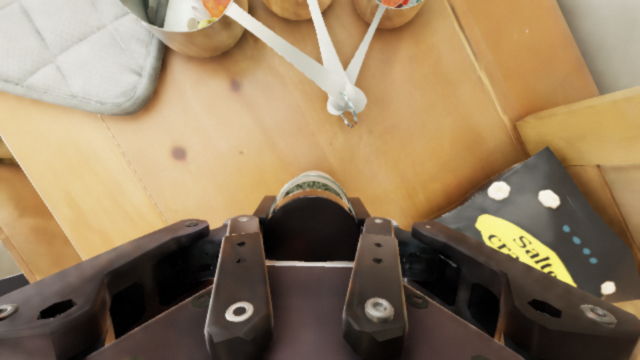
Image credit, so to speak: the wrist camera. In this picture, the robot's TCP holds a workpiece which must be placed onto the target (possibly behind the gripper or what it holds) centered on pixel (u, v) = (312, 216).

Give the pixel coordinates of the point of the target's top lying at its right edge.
(350, 216)
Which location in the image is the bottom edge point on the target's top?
(312, 254)
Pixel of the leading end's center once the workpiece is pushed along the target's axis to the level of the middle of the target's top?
(312, 228)
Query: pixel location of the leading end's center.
(312, 231)
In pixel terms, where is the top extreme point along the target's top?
(312, 178)
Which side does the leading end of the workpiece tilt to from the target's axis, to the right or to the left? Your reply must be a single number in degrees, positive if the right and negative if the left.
1
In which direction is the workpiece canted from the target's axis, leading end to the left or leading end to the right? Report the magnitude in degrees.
1 degree right
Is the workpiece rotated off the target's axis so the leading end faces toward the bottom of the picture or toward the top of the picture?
Up
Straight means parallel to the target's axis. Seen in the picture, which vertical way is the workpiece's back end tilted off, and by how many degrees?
Down, 9°
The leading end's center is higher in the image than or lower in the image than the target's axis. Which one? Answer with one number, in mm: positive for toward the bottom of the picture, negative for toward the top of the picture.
6
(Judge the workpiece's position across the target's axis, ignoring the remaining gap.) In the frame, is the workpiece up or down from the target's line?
It's down from the line in the frame.
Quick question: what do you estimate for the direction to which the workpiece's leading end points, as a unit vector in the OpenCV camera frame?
[0.00, -0.23, 0.97]
